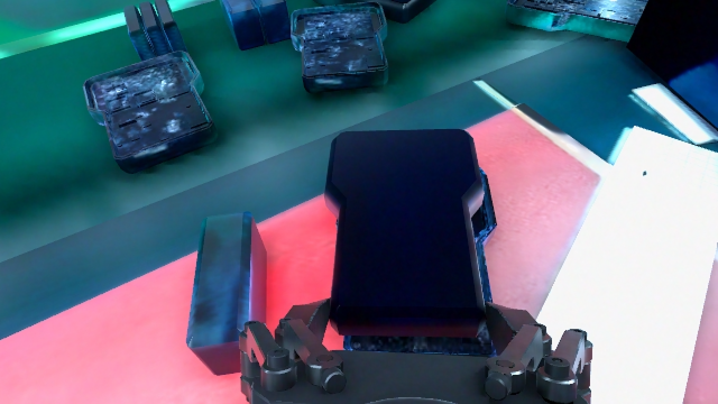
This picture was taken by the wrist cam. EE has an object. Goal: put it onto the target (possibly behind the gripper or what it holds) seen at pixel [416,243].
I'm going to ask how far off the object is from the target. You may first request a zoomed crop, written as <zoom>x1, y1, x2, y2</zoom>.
<zoom>140, 54, 490, 404</zoom>
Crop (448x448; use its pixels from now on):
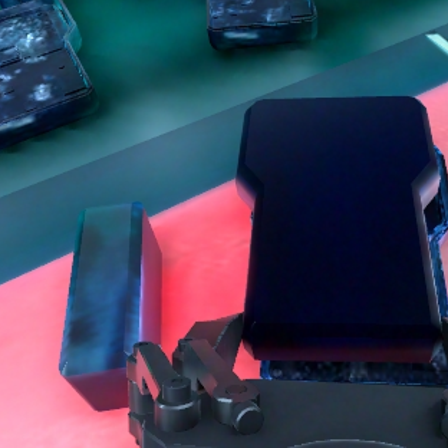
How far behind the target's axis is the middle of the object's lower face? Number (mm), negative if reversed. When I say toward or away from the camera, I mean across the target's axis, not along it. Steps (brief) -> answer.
Lower end at (336, 221), target at (353, 242)
Gap along the axis ≈ 6.4 mm
Pushed straight on, it lands at (336, 229)
Its miss has a component of 12.0 px away from the viewer
Scale that way ≈ 1.63 px/mm
Offset = 12.0 / 1.63 = 7.4 mm
Answer: 7.4
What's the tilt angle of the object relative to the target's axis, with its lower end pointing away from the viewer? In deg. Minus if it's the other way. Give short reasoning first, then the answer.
Lower end at (336, 221)
20 mm back along its center line: (337, 196)
If it were straight, that would be at (337, 196)
The difference has a component of 0.2 px toward the viewer
At about 1.64 px/mm, that's 0.2 / 1.64 = 0.1 mm
Its upper end leans asin(0.1 / 20) = 0° that way
Answer: 0
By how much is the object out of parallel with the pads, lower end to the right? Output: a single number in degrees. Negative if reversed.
0
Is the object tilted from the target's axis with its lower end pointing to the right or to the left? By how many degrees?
1° right
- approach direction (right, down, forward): [0.06, 0.65, 0.76]
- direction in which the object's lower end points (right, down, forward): [0.07, 0.65, 0.76]
